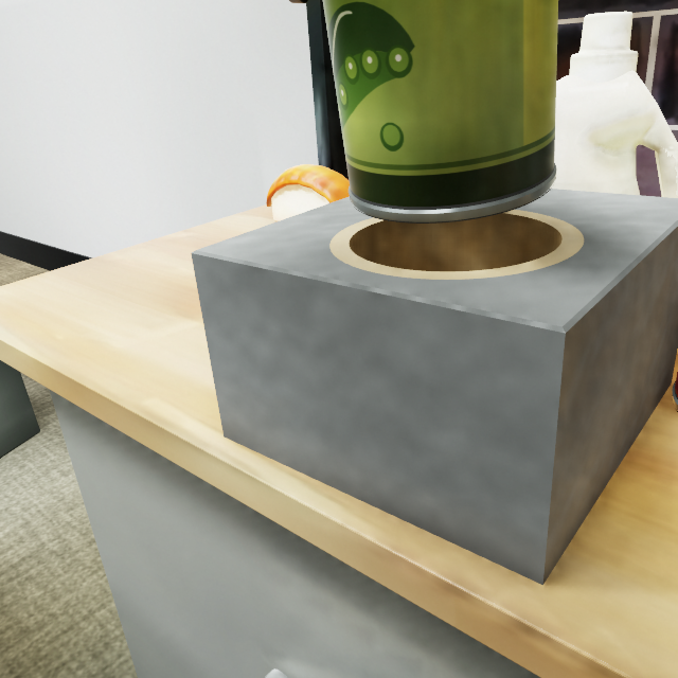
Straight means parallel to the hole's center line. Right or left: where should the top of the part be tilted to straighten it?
right
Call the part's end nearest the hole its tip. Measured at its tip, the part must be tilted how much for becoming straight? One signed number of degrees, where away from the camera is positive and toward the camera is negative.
-6°
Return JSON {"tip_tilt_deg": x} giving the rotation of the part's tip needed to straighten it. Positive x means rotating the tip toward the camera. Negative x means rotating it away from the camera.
{"tip_tilt_deg": 6}
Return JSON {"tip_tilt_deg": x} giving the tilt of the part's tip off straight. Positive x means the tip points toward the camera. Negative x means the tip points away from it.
{"tip_tilt_deg": -6}
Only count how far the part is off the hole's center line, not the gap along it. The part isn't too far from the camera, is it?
Yes, it is.
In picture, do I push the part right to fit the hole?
Yes
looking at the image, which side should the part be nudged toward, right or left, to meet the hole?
right
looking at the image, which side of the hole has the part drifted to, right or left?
left
